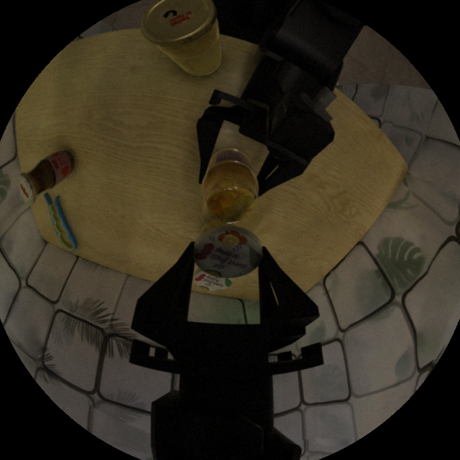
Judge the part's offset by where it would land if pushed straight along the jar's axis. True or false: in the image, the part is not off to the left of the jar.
False
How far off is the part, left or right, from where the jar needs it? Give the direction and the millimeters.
3 mm left
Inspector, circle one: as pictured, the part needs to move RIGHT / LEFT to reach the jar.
Right
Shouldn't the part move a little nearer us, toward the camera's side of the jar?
Yes
